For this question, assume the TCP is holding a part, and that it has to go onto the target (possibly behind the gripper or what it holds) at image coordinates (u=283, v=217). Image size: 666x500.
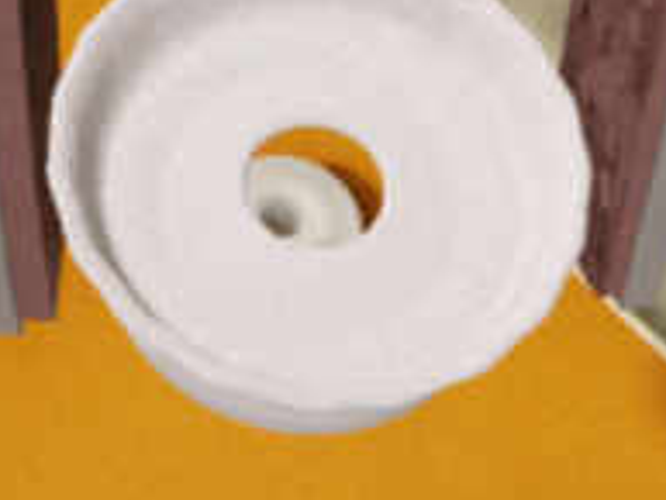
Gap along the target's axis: 1.3 mm
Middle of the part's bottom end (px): x=303, y=241
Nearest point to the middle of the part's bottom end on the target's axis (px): x=284, y=212
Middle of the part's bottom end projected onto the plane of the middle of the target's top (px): x=302, y=246

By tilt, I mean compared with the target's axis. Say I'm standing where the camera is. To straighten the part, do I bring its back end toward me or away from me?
Away

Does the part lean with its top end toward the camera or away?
toward
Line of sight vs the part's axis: 23°

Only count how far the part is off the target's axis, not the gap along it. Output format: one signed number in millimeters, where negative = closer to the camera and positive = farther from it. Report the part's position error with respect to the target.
-3.0
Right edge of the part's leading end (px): x=501, y=272
